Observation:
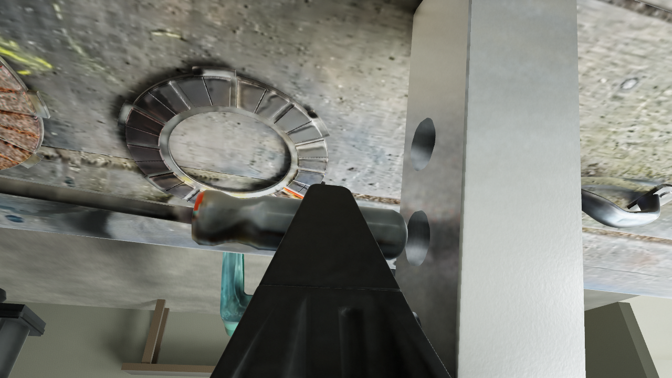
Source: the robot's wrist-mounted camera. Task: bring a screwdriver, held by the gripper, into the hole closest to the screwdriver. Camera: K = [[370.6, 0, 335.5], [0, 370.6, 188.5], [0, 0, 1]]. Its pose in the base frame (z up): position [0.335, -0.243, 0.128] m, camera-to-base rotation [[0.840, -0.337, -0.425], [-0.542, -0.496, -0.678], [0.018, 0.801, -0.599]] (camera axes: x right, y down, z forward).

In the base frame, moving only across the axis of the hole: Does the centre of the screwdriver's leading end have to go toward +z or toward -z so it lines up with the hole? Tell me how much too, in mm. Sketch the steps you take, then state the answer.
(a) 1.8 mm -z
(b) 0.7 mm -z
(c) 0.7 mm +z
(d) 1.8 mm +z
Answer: Move toward the bottom of the picture ≈ -0.2 mm, along [-0.39, -0.35, 0.85]
Move away from the viewer ≈ -3.8 mm, along [-0.63, -0.57, -0.53]
z: -0.2 × 0.85 + -3.8 × -0.53 = 1.8 mm
Answer: d
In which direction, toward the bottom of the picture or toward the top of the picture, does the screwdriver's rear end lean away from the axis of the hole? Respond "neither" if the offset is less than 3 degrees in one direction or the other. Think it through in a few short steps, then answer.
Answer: Leading end at x=401, y=237
50 mm back along its center line: x=224, y=214
If it were straight, that would be at x=223, y=214
The difference has a component of 0.2 px toward the top of the picture
At about 3.86 px/mm, that's 0.2 / 3.86 = 0.1 mm
Its rear end leans asin(0.1 / 50) = 0° that way
Answer: neither
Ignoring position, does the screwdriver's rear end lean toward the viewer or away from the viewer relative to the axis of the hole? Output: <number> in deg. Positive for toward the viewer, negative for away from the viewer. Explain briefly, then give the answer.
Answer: If it were straight, the screwdriver would be seen about 66° from end-on
It's seen about 68° from end-on
Its rear end leans 68 - 66 = 2° away from the viewer, so its leading end points toward the viewer
Answer: -2
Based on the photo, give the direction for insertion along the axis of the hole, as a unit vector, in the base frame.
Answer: [0.67, -0.75, 0.00]
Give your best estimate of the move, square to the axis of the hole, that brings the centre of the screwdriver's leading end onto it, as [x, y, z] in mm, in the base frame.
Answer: [2.5, 2.2, 1.8]
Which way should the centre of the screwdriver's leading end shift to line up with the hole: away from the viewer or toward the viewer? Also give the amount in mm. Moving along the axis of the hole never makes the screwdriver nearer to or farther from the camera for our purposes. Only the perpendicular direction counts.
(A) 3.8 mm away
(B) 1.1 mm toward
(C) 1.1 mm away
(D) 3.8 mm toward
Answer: D
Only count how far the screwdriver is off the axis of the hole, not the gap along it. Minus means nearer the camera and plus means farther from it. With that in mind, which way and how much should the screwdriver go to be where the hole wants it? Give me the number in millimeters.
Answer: -3.8 mm
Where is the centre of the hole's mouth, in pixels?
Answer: x=416, y=238
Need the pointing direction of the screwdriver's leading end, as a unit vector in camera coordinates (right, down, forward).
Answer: [0.97, 0.14, 0.20]
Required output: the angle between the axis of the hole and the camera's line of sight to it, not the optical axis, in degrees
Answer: 64 degrees
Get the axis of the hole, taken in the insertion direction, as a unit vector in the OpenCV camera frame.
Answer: [0.96, 0.14, 0.22]
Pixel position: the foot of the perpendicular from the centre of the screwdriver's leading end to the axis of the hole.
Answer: x=407, y=236
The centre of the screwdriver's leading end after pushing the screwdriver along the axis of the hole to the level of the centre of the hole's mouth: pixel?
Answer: x=410, y=238
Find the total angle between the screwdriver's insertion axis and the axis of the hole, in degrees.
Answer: 2 degrees
